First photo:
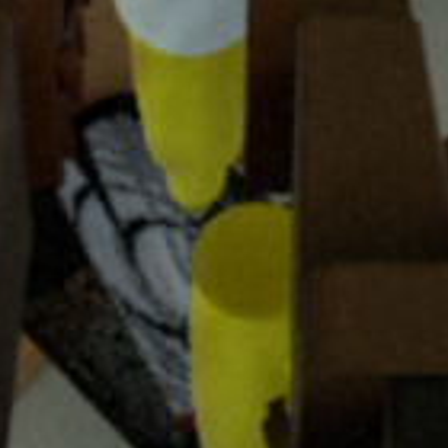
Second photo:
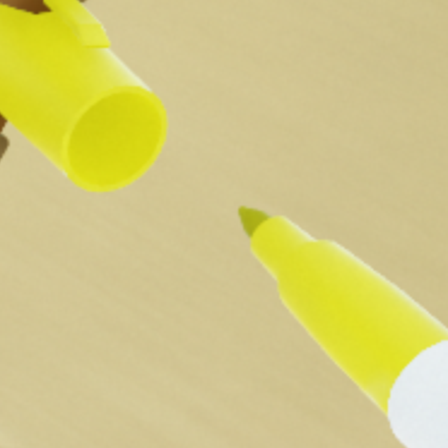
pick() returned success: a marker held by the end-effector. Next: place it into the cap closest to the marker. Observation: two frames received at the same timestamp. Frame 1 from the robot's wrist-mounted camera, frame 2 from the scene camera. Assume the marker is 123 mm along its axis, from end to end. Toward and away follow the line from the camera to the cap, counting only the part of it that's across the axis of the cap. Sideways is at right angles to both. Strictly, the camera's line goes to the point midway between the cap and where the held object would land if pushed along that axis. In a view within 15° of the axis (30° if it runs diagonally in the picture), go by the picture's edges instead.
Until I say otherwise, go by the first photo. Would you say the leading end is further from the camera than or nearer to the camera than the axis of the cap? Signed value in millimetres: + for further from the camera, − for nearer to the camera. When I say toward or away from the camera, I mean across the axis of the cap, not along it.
-3.4
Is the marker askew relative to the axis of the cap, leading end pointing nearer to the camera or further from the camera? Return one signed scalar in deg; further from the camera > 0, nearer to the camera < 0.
0
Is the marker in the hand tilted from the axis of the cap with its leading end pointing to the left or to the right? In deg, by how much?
0°
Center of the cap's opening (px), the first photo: (258, 260)
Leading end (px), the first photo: (196, 213)
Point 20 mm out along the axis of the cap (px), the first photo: (261, 160)
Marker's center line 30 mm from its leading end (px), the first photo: (191, 37)
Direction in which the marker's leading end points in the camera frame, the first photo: [-0.05, 0.61, 0.79]
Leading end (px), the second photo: (241, 210)
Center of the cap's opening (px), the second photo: (115, 139)
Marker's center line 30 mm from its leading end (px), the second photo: (400, 356)
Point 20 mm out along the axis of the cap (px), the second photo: (207, 228)
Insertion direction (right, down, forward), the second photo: [-0.53, -0.52, 0.67]
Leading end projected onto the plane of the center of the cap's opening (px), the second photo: (167, 140)
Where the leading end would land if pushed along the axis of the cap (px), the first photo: (197, 291)
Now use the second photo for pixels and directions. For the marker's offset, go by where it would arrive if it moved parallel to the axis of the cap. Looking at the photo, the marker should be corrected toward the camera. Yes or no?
Yes
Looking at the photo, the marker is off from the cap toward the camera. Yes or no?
No
